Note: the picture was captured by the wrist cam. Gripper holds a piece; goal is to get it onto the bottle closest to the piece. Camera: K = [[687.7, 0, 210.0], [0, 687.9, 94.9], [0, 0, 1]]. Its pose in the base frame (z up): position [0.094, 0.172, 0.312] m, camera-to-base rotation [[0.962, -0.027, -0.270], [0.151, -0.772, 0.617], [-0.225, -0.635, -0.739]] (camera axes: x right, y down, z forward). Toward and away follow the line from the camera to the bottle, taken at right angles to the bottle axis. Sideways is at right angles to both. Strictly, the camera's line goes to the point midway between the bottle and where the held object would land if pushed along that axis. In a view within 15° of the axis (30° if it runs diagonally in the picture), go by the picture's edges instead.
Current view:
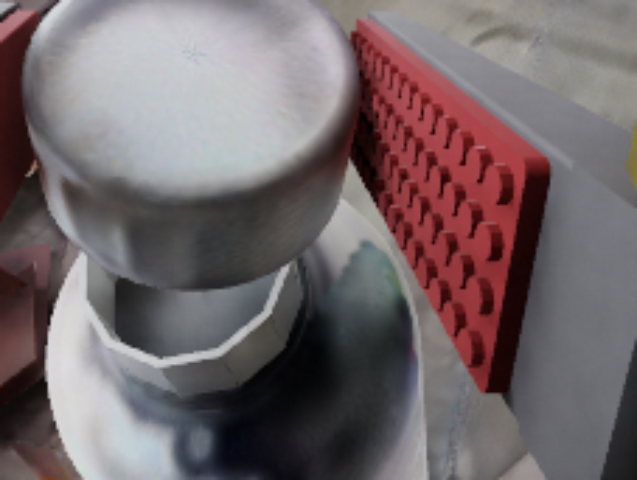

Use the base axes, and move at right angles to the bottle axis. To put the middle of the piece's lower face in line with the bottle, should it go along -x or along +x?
-x
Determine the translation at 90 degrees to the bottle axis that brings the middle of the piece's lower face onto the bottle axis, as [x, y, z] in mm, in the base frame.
[-8.9, -4.2, 0.0]
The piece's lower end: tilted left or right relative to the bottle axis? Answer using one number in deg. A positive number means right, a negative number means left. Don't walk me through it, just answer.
-14
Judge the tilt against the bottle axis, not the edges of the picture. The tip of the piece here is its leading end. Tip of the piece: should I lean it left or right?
Right.
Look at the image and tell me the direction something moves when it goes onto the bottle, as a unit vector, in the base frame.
[0.00, 0.00, -1.00]
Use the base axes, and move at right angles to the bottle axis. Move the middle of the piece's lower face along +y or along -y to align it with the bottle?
-y
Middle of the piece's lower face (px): (193, 151)
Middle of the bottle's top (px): (181, 254)
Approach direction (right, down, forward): [0.23, 0.64, 0.74]
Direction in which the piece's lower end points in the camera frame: [-0.03, 0.65, 0.76]
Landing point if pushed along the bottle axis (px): (229, 236)
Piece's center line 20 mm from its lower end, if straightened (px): (158, 69)
